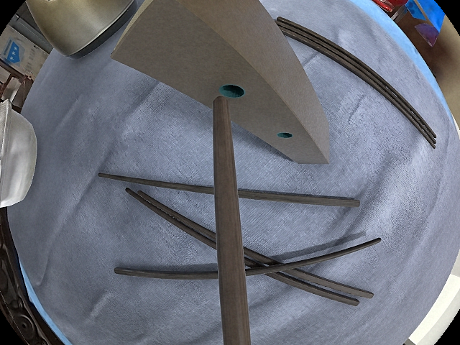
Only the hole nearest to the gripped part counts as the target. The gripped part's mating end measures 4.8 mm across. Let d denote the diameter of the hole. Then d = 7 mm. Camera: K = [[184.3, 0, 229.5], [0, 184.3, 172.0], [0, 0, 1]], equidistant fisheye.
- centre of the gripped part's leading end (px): (220, 100)
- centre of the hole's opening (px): (232, 91)
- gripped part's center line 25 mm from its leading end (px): (225, 181)
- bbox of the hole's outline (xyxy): [220, 84, 244, 97]
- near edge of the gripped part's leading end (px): (220, 94)
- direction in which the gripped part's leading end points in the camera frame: [-0.07, -0.90, 0.44]
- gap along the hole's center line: 3.7 mm
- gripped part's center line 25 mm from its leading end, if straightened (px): (208, 189)
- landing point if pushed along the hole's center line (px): (222, 89)
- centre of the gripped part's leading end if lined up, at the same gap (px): (230, 102)
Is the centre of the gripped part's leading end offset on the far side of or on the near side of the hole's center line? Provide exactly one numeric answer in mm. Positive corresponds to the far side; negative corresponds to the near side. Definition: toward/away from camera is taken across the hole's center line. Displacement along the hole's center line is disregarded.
-0.3
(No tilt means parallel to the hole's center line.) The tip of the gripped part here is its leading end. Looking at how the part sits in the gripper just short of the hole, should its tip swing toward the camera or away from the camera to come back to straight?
Its tip should swing 20.8° toward the camera.
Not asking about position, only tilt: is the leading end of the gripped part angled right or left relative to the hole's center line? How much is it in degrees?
8.5° left
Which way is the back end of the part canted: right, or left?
It's canted right.
